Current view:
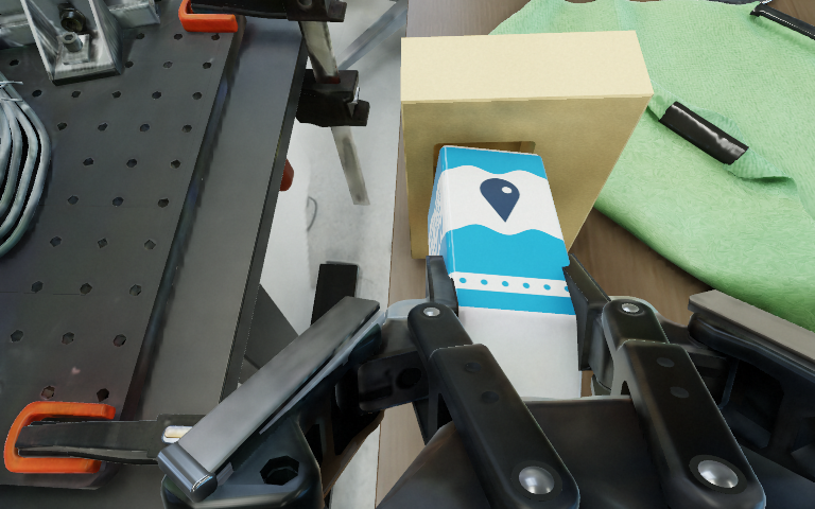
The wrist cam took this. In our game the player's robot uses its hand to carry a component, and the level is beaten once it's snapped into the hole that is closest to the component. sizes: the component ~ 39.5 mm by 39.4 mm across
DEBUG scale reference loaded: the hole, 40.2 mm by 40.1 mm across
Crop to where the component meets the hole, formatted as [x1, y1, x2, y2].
[260, 0, 690, 430]
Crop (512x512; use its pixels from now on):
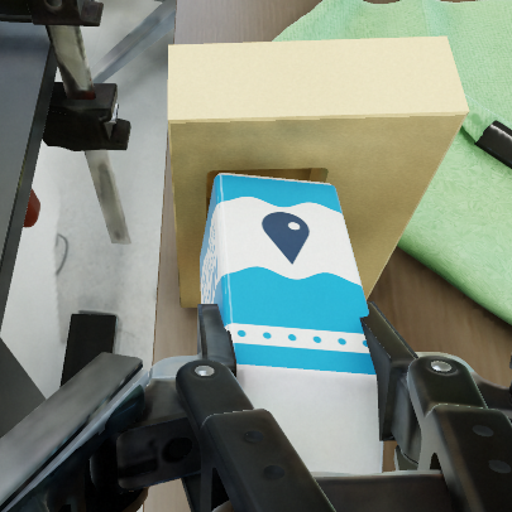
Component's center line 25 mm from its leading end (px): (269, 273)
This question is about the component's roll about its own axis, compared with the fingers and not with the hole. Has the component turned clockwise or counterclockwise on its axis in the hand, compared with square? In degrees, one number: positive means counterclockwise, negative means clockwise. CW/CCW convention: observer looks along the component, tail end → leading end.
-7
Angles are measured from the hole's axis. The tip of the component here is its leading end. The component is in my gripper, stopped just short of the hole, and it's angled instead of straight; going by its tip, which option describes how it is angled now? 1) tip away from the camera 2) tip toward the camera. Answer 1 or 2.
1
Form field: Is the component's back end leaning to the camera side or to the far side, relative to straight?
The back end leans 15° to the camera side.
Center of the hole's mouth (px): (262, 205)
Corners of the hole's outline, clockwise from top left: (206, 170), (330, 167), (310, 235), (205, 237)
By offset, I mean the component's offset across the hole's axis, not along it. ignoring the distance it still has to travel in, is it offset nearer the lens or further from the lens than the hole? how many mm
nearer the lens, 5 mm
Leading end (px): (262, 221)
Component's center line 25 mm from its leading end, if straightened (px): (268, 285)
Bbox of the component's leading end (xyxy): [199, 169, 334, 265]
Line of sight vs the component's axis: 41°
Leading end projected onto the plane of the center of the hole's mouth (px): (260, 198)
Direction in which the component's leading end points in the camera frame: [0.01, -0.75, 0.67]
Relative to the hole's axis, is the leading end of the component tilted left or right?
Left
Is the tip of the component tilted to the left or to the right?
The tip is tilted to the left.
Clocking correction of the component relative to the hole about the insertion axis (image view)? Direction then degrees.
CCW 8 deg
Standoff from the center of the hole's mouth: 10 mm
